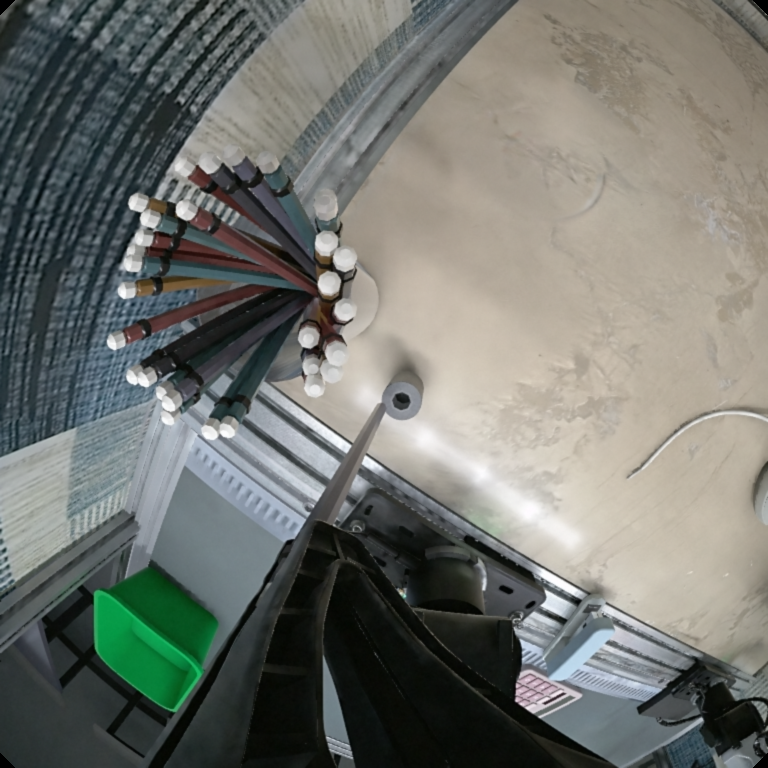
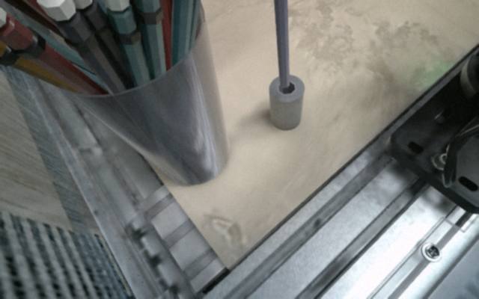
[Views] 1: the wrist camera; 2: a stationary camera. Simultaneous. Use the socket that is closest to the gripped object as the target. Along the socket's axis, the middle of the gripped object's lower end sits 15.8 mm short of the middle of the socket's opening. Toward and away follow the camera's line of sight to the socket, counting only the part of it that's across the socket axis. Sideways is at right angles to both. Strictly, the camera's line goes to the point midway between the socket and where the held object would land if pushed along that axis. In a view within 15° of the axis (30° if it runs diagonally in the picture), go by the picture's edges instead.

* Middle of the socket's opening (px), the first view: (401, 401)
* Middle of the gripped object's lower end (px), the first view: (381, 407)
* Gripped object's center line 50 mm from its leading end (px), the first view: (369, 429)
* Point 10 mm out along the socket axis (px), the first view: (399, 405)
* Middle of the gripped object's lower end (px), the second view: (284, 85)
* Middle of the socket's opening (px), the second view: (286, 87)
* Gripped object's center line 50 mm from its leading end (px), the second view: (281, 19)
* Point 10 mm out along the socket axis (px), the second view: (287, 78)
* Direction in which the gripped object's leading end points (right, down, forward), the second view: [0.17, 0.51, 0.84]
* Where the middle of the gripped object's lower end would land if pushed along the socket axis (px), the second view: (284, 99)
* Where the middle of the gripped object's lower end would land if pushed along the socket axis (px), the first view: (384, 401)

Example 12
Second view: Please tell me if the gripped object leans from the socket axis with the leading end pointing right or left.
Right

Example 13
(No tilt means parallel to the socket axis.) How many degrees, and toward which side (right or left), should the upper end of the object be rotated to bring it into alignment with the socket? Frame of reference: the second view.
3° to the right

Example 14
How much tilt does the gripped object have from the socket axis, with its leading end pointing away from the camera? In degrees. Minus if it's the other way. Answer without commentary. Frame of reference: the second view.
-3

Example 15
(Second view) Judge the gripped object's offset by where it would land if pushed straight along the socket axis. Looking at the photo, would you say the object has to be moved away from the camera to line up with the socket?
Yes

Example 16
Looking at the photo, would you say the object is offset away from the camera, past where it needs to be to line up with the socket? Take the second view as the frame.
No
